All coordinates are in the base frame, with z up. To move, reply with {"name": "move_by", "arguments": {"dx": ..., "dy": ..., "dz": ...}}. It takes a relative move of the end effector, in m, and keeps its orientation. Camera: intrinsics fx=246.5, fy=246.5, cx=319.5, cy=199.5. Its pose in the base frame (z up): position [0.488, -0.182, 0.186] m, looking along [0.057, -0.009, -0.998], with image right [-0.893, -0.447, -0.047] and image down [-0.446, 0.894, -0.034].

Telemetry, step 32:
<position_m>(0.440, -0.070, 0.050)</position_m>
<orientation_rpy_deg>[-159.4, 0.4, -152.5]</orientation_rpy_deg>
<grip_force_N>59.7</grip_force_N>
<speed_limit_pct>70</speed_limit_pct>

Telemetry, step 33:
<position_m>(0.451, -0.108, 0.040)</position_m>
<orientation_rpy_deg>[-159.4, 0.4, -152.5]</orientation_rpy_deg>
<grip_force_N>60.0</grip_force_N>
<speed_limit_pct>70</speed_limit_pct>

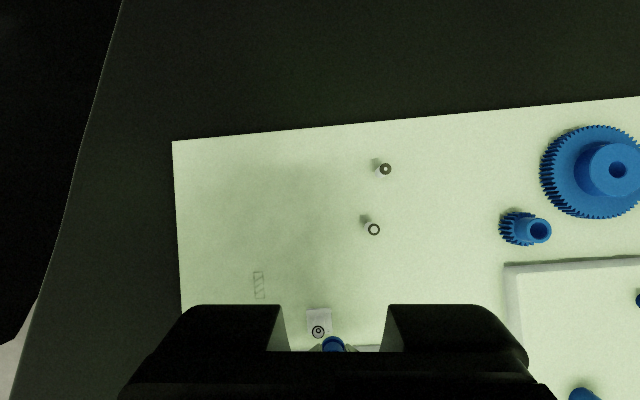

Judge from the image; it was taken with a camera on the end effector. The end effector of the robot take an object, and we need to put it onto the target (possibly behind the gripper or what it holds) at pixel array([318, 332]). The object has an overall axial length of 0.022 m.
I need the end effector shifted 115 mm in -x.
{"name": "move_by", "arguments": {"dx": -0.115, "dy": 0.000, "dz": 0.000}}

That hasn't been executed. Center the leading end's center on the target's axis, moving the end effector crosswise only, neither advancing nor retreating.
{"name": "move_by", "arguments": {"dx": 0.010, "dy": 0.002, "dz": 0.000}}
